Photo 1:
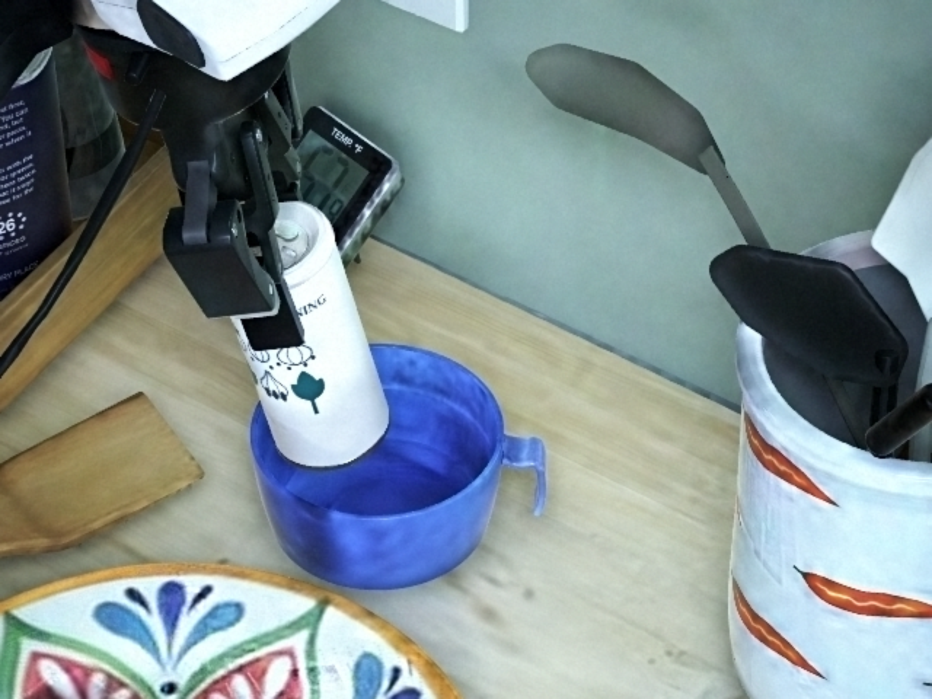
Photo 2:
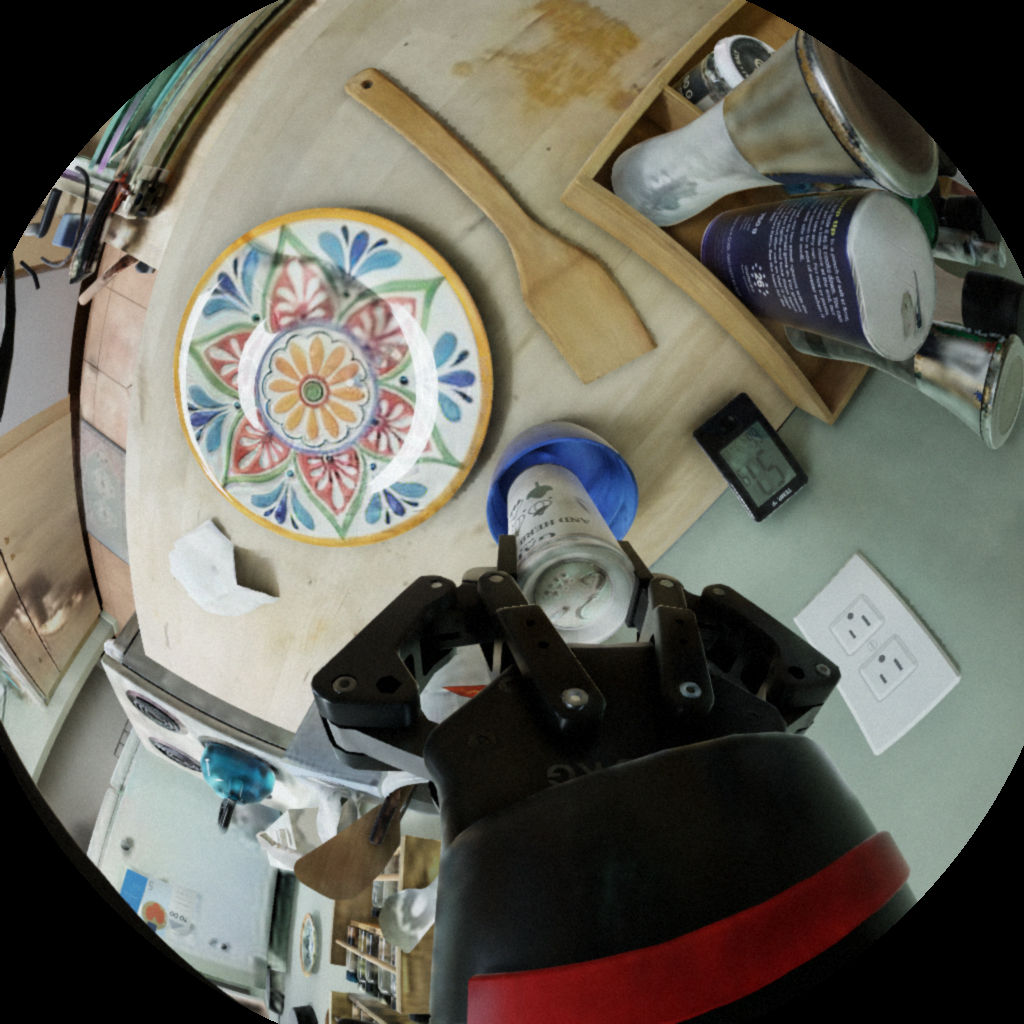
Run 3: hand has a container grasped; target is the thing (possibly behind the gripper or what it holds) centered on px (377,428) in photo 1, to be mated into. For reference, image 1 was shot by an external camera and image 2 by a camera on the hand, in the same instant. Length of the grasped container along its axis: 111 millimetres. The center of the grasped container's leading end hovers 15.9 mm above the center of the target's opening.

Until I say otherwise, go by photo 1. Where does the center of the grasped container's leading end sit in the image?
(332, 427)

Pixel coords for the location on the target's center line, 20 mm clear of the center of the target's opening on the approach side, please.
(376, 394)

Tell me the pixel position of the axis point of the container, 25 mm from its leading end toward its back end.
(319, 387)

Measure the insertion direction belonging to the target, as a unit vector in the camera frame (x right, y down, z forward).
[0.01, 0.73, 0.68]

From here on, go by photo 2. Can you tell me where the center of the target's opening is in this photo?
(564, 511)

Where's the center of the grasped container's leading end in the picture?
(546, 501)

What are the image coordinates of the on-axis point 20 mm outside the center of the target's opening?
(570, 527)

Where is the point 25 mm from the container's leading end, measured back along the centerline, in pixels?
(550, 516)

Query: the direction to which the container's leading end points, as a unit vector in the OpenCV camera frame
[-0.01, -0.37, 0.93]

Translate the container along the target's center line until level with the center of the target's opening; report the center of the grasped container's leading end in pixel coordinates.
(543, 489)

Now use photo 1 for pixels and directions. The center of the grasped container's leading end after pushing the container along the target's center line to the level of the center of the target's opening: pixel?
(334, 454)

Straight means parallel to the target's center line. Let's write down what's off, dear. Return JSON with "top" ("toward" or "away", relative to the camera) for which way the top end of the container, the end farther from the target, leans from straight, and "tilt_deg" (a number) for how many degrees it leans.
{"top": "toward", "tilt_deg": 2}

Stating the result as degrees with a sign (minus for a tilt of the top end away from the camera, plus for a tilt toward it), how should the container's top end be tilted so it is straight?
-2°

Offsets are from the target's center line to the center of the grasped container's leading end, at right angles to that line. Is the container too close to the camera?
Yes.

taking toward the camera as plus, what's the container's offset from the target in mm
+15 mm
